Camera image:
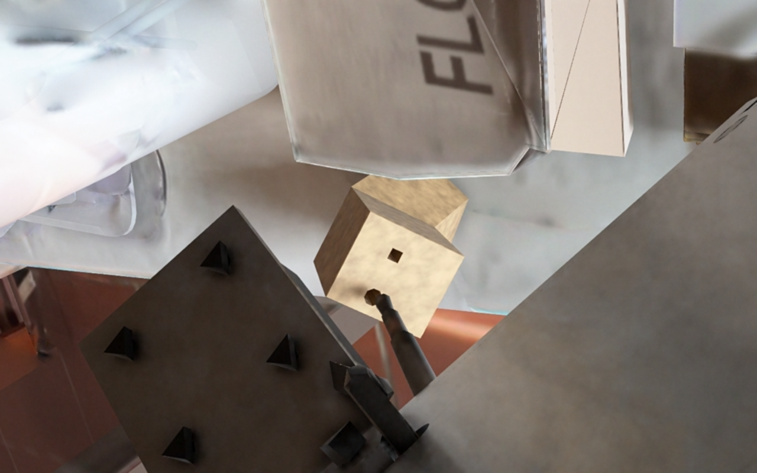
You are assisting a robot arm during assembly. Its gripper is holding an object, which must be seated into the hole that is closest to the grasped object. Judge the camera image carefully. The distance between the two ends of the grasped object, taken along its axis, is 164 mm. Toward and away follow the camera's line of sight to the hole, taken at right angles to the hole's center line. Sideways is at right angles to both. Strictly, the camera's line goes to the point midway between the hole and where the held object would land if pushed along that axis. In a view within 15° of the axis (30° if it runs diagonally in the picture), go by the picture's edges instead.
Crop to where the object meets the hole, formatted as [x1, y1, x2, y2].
[330, 250, 430, 350]
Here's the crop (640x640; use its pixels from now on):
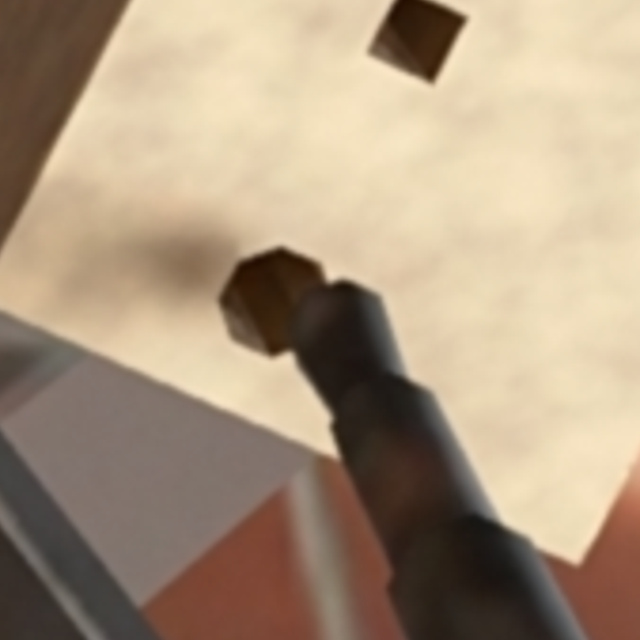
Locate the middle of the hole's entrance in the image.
[276, 302]
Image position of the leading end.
[336, 325]
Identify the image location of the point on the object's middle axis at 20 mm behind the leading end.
[387, 428]
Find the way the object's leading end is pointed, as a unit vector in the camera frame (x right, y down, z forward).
[-0.15, -0.23, 0.96]
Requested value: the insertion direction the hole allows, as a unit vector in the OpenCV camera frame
[-0.17, -0.24, 0.95]
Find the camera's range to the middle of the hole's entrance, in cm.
33.3 cm
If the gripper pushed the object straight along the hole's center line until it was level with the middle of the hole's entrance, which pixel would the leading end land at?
[301, 263]
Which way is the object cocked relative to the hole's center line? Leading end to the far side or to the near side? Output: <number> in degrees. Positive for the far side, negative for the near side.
2
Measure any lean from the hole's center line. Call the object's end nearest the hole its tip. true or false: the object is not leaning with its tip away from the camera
false
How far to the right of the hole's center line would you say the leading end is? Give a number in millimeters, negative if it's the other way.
2.7
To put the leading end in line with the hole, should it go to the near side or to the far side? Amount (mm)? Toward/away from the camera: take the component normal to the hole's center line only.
1.5 mm to the far side
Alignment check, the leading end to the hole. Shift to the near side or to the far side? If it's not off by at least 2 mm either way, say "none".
none
